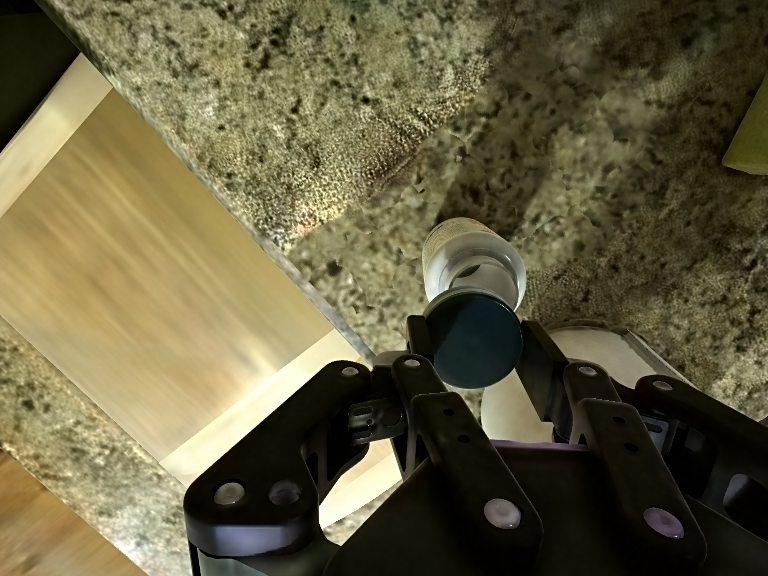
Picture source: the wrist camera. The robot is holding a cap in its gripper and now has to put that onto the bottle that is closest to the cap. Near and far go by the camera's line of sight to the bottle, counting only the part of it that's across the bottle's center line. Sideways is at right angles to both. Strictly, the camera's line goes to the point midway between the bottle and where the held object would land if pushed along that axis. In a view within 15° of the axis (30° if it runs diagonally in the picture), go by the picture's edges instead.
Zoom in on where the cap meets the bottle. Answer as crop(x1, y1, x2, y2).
crop(350, 200, 560, 410)
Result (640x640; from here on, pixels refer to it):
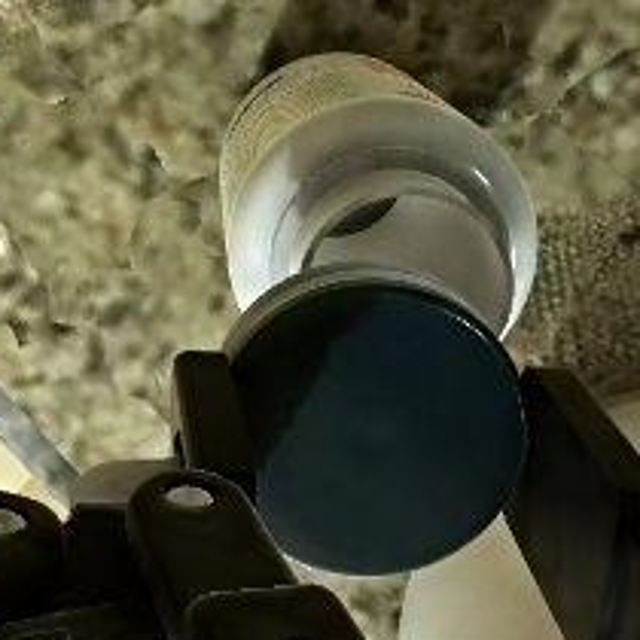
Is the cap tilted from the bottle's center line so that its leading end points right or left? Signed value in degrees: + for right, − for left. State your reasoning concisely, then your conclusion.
Leading end at [356, 401]
10 mm back along its center line: [366, 429]
If it were straight, that would be at [365, 429]
The difference has a component of 1.0 px right
At about 7.87 px/mm, that's 1.0 / 7.87 = 0.1 mm
Its rear end leans asin(0.1 / 10) = 1° that way, so its leading end points left
So: -1
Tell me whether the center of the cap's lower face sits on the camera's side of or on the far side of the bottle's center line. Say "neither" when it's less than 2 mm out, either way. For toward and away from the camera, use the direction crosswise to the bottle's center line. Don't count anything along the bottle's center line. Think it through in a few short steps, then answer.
Leading end at [356, 401], bottle at [404, 292]
Gap along the axis ≈ 18.4 mm
Pushed straight on, it lands at [341, 356]
Its miss has a component of 35.1 px away from the camera
Scale that way ≈ 6.4 px/mm
Offset = 35.1 / 6.4 = 5.5 mm
So: Far side
